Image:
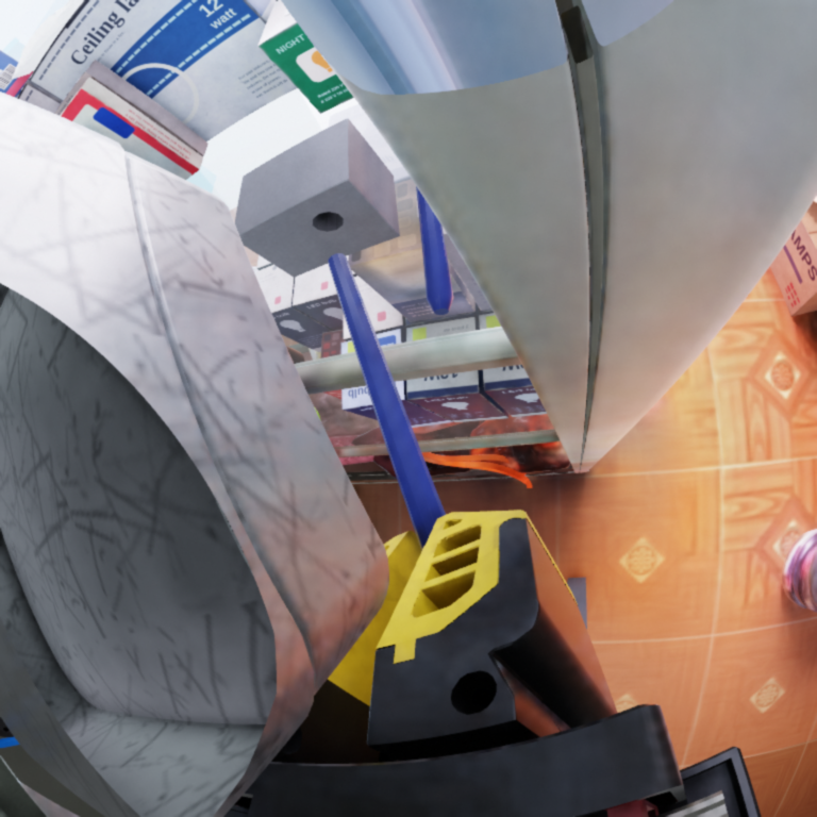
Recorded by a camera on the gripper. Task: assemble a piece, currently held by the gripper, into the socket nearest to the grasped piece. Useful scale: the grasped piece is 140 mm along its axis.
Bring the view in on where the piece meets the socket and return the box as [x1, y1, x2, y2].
[250, 180, 420, 350]
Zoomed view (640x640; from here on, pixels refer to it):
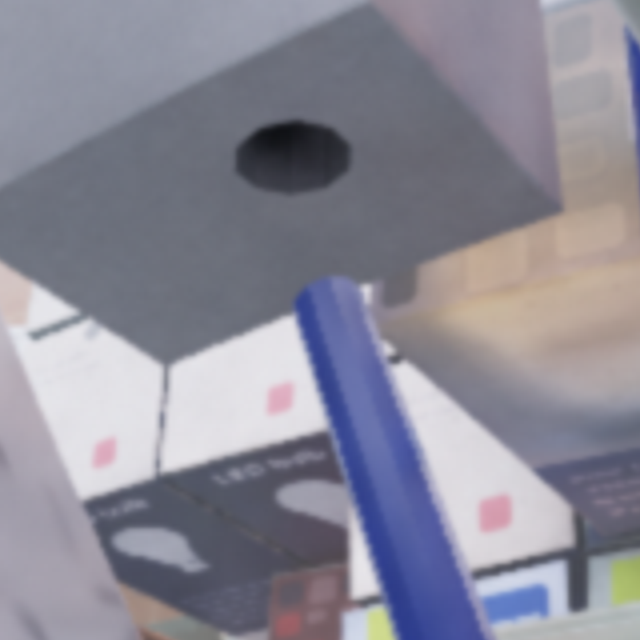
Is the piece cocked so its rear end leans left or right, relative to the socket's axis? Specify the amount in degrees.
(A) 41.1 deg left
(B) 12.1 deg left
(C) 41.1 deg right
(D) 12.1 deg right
D
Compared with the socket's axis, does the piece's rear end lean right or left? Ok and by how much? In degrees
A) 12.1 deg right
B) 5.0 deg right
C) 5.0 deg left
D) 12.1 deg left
A
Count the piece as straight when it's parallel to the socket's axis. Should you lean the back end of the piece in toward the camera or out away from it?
away
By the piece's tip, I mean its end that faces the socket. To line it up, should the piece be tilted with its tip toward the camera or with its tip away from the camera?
Tilt it 12.7° with its tip toward the camera.
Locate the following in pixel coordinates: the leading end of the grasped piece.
(327, 303)
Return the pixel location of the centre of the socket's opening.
(293, 158)
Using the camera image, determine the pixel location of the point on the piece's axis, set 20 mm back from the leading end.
(372, 431)
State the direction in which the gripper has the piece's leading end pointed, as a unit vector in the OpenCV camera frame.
[-0.33, -0.86, 0.38]
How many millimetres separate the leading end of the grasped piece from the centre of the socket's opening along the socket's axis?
21.7 mm
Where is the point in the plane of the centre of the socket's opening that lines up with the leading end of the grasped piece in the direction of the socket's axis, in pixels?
(326, 153)
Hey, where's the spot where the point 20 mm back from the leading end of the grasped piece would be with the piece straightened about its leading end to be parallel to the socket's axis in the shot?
(331, 461)
